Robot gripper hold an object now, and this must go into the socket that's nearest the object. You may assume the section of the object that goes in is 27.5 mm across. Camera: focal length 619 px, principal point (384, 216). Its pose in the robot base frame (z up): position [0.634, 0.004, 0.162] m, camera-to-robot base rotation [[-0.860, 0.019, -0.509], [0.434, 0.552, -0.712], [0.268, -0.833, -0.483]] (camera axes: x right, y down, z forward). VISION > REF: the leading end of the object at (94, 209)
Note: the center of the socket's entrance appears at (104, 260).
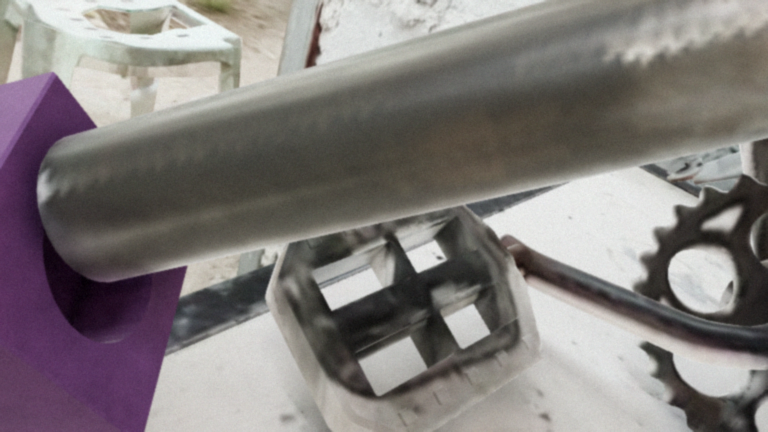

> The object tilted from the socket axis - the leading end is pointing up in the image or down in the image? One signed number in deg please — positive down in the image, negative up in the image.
2
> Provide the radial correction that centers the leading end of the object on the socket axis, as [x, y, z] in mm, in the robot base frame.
[-4.4, 2.9, -9.2]
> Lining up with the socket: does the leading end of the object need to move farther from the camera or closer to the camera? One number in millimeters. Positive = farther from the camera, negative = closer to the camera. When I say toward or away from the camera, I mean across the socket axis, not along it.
4.1
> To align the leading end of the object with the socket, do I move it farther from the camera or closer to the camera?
Farther
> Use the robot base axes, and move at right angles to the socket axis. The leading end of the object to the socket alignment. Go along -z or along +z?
-z
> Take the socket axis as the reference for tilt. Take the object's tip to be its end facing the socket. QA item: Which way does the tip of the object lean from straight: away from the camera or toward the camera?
The tip leans 2° away from the camera.
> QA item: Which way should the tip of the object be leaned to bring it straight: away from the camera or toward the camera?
The tip should be leaned 2° toward the camera.
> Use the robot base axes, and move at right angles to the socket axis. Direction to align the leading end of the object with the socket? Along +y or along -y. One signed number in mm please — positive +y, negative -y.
2.9
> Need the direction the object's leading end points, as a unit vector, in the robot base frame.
[0.71, -0.45, -0.54]
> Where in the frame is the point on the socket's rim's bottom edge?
(122, 340)
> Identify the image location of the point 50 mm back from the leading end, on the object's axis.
(348, 145)
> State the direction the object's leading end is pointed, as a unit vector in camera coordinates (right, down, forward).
[-0.95, 0.21, 0.22]
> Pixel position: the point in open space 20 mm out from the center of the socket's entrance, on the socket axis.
(198, 242)
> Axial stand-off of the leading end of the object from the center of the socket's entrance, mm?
3.1 mm
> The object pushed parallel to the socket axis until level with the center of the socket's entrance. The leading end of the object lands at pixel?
(79, 212)
